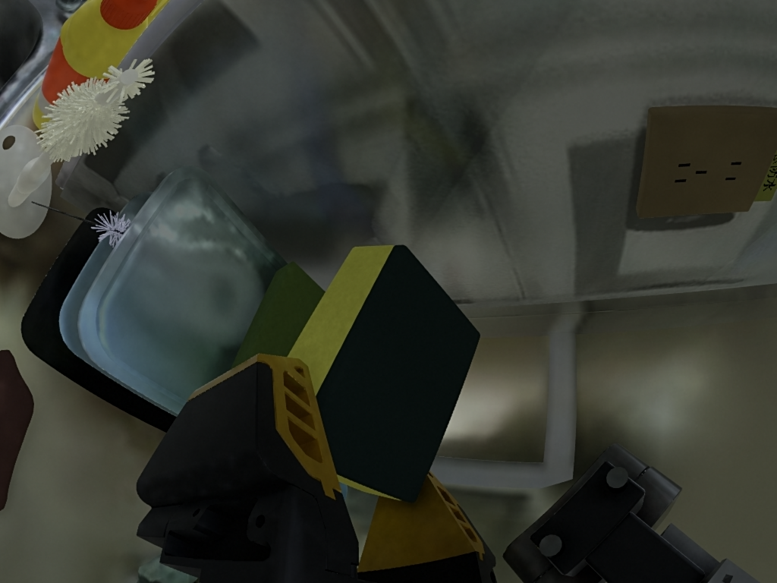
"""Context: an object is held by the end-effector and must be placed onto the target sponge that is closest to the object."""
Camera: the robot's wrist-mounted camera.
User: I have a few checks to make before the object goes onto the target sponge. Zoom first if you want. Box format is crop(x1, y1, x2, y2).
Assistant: crop(40, 160, 440, 560)
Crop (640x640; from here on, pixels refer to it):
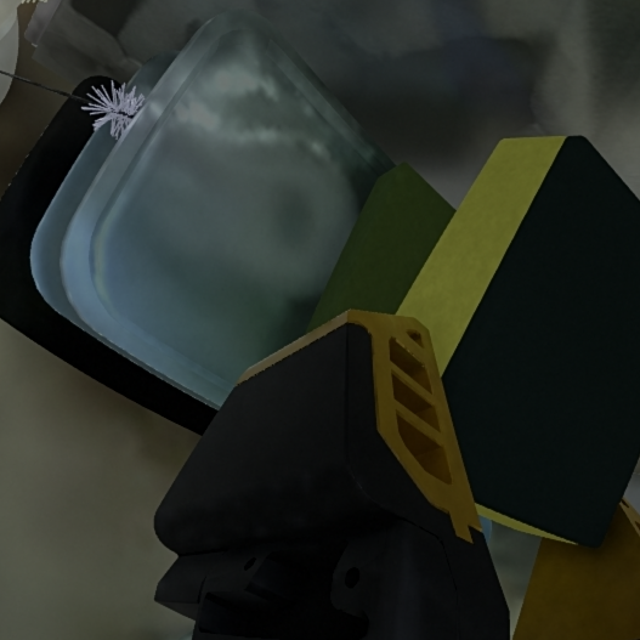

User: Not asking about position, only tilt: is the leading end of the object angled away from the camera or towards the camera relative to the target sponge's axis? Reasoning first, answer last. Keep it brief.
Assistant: Leading end at (519, 341)
20 mm back along its center line: (570, 343)
If it were straight, that would be at (580, 344)
The difference has a component of 7.9 px towards the camera
At about 1.64 px/mm, that's 7.9 / 1.64 = 4.8 mm
Its tail end leans asin(4.8 / 20) = 14° that way, so its leading end points away from the camera
=> away

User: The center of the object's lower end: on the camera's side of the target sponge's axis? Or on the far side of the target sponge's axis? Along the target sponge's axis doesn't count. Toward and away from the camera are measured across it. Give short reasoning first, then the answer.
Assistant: Leading end at (519, 341), target sponge at (421, 332)
Gap along the axis ≈ 48.6 mm
Pushed straight on, it lands at (400, 331)
Its miss has a component of 21.3 px towards the camera
Scale that way ≈ 1.94 px/mm
Offset = 21.3 / 1.94 = 11.0 mm
=> camera's side

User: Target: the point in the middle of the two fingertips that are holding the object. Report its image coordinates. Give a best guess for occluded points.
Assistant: (504, 415)

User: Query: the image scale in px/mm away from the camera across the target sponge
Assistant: 1.9

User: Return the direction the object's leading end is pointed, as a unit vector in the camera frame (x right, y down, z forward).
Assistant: [-0.74, 0.13, 0.66]

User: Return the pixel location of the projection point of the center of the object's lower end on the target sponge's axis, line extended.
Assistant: (538, 341)

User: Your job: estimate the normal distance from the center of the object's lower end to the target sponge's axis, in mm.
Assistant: 11.0

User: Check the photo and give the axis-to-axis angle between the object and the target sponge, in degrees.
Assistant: 14
